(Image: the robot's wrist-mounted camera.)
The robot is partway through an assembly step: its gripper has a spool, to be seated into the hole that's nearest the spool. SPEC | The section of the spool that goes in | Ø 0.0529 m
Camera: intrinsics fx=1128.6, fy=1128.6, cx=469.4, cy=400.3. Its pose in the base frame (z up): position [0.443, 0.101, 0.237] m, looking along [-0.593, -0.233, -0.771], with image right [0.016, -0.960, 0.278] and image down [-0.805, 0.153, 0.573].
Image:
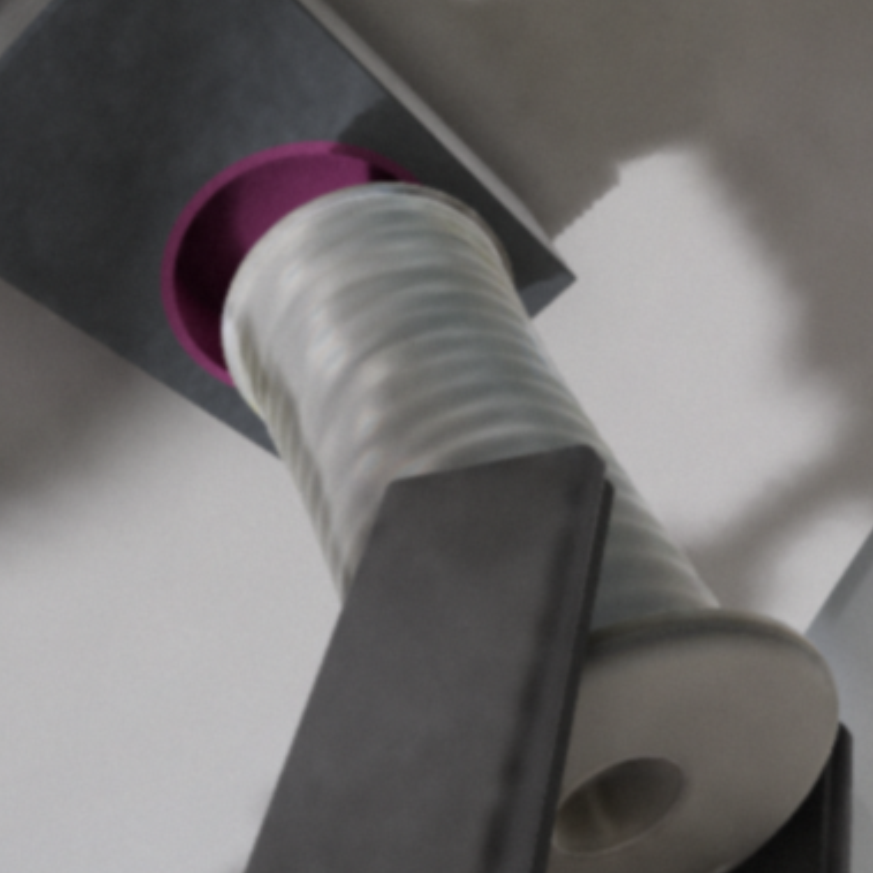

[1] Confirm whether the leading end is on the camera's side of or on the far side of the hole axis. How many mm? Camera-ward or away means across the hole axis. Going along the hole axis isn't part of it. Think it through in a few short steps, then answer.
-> Leading end at [372, 320], hole at [311, 279]
Gap along the axis ≈ 31.4 mm
Pushed straight in, it lands at [338, 238]
Its miss has a component of 29.3 px towards the camera
Scale that way ≈ 4.36 px/mm
Offset = 29.3 / 4.36 = 6.7 mm
Answer: Camera's side, 6.7 mm
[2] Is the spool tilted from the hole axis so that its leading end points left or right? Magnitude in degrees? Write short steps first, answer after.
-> Leading end at [372, 320]
50 mm back along its center line: [460, 493]
If it were straight, that would be at [445, 500]
The difference has a component of 16.0 px right
At about 6.96 px/mm, that's 16.0 / 6.96 = 2.3 mm
Its tail end leans asin(2.3 / 50) = 3° that way, so its leading end points left
Answer: Left, 3°
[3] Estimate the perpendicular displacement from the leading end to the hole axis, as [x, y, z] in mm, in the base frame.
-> [-8.5, 6.0, 0.0]
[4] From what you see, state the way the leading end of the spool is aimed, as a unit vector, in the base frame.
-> [-0.02, 0.04, -1.00]
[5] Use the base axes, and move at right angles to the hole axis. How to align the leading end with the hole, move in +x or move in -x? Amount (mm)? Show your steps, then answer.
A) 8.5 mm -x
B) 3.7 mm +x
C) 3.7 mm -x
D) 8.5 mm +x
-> Move right ≈ -8.0 mm, along [0.25, -0.97, 0.00]
Move away from the camera ≈ 6.7 mm, along [-0.97, -0.25, 0.00]
x: -8.0 × 0.25 + 6.7 × -0.97 = -8.5 mm
Answer: A
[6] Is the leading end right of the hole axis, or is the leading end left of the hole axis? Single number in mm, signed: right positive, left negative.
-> 8.0
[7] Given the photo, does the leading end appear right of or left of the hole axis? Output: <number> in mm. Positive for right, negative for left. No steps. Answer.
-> 8.0
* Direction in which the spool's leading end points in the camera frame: [-0.32, -0.55, 0.77]
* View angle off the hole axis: 31°
